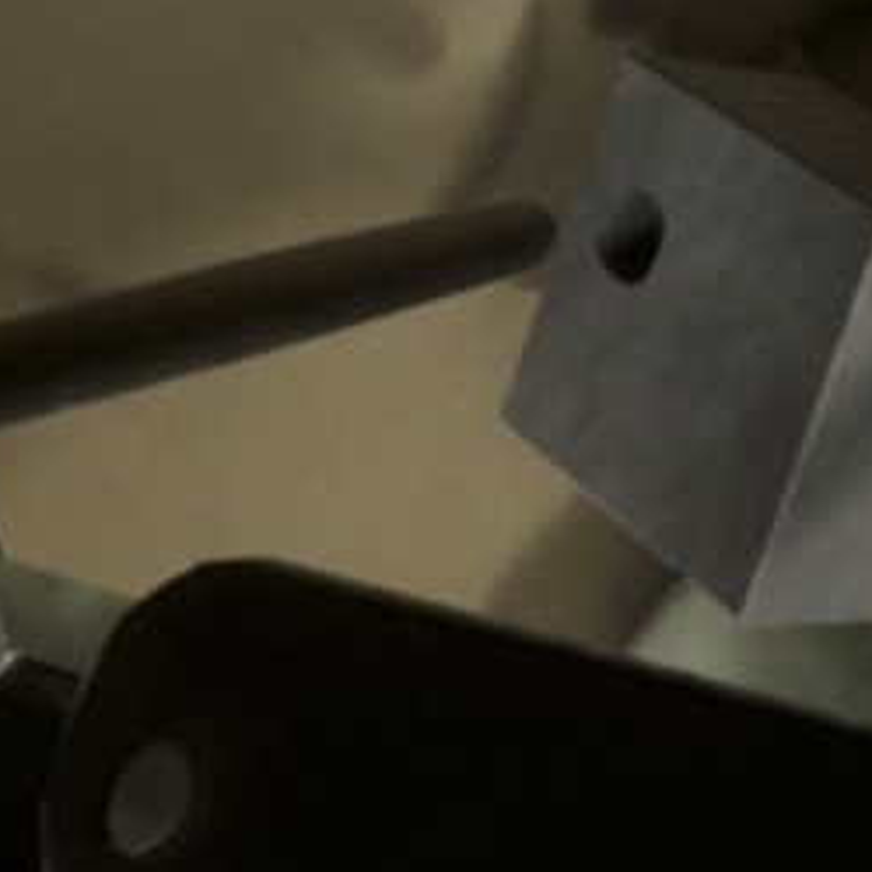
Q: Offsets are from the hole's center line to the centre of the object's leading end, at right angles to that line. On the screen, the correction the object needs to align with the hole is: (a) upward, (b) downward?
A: (a) upward
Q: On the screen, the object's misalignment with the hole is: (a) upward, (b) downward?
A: (b) downward
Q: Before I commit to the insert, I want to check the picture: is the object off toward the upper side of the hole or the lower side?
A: It's off toward the lower side in the picture.
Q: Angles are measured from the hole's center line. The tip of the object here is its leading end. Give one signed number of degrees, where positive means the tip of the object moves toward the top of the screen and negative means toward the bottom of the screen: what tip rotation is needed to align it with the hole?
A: -5
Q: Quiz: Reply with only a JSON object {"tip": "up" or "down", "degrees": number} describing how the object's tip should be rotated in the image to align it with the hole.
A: {"tip": "down", "degrees": 5}
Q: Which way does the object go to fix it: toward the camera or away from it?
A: Toward the camera, 6.9 mm.
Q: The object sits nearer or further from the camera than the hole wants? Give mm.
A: Further, 6.9 mm.
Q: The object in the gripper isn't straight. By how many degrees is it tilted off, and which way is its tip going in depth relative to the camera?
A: 36°, tip away from the camera
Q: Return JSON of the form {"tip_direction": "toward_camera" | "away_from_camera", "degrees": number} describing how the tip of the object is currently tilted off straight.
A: {"tip_direction": "away_from_camera", "degrees": 36}
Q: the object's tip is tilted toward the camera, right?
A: no
